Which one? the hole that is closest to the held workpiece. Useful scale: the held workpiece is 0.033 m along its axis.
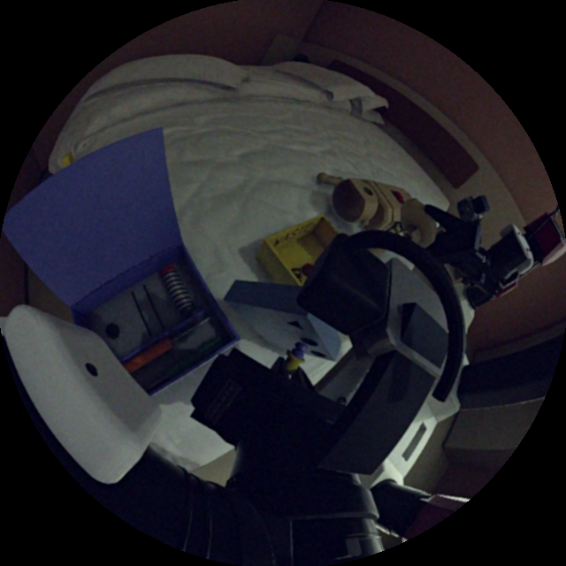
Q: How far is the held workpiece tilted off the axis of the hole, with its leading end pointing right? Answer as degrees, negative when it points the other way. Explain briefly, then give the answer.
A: Leading end at (303, 344)
20 mm back along its center line: (292, 361)
If it were straight, that would be at (295, 363)
The difference has a component of 3.2 px left
At about 1.06 px/mm, that's 3.2 / 1.06 = 3.0 mm
Its rear end leans asin(3.0 / 20) = 9° that way, so its leading end points right
So: 9
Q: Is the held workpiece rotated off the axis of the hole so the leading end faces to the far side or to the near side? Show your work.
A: If it were straight, the held workpiece would be seen about 75° from end-on
It's seen about 99° from end-on
Its rear end leans 99 - 75 = 24° to the far side, so its leading end points to the near side
So: Near side
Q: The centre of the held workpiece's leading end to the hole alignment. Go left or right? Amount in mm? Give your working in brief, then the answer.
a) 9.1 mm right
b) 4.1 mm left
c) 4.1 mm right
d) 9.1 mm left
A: Leading end at (303, 344), hole at (308, 341)
Gap along the axis ≈ 6.2 mm
Pushed straight in, it lands at (305, 338)
Its miss has a component of 4.2 px left
Scale that way ≈ 1.02 px/mm
Offset = 4.2 / 1.02 = 4.1 mm
So: c
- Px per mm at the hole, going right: 1.0
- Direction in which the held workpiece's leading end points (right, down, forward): [0.49, -0.87, 0.06]
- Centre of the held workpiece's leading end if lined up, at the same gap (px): (306, 347)
